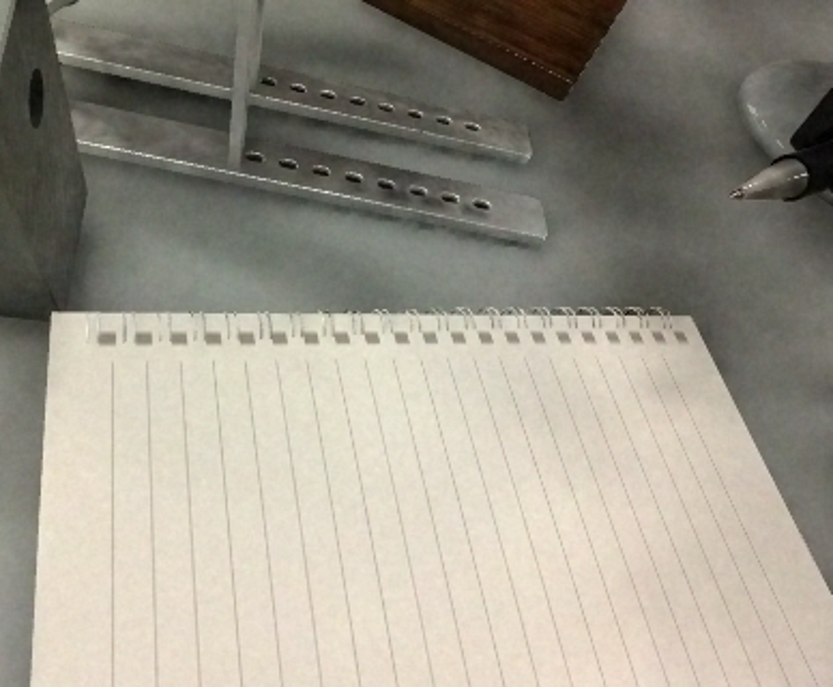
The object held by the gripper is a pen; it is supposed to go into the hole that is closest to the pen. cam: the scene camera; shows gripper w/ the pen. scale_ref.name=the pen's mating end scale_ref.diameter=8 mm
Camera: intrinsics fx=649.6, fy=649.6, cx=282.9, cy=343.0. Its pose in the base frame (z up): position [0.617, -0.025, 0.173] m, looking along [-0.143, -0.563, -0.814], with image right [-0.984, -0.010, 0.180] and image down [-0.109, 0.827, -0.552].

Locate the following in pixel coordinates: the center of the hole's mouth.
(36, 98)

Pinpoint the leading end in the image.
(729, 196)

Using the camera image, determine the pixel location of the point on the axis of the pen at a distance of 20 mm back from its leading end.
(799, 174)

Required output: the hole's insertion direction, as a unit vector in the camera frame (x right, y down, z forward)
[-0.98, -0.11, -0.14]

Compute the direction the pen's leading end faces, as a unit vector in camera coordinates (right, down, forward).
[-0.94, 0.30, -0.16]

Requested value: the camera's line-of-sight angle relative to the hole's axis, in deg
76°

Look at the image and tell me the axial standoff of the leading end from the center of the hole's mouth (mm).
154.0 mm

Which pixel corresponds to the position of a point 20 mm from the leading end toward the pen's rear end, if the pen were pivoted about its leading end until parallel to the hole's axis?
(804, 208)

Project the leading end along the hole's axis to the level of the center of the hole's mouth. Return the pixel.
(38, 86)

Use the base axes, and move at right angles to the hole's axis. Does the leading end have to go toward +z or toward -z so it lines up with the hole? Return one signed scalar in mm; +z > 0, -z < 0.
-1.3

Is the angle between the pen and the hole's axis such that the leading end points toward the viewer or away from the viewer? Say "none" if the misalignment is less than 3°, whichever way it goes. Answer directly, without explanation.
toward

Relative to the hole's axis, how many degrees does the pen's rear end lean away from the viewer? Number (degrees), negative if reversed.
10

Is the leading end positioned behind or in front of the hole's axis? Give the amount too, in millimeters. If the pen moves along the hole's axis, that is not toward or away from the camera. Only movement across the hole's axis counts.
behind, 1.0 mm

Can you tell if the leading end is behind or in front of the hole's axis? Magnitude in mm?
behind, 1.0 mm

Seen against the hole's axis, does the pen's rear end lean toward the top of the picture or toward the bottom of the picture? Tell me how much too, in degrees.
up, 22°

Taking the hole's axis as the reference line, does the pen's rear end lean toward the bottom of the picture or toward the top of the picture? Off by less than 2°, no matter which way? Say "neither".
up

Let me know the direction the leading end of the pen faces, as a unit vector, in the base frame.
[0.92, 0.35, -0.20]

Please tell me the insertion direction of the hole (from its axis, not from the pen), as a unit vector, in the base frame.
[1.00, 0.00, 0.00]

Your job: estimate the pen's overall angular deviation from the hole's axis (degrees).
24°

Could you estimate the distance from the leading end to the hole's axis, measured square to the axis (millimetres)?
2.5 mm
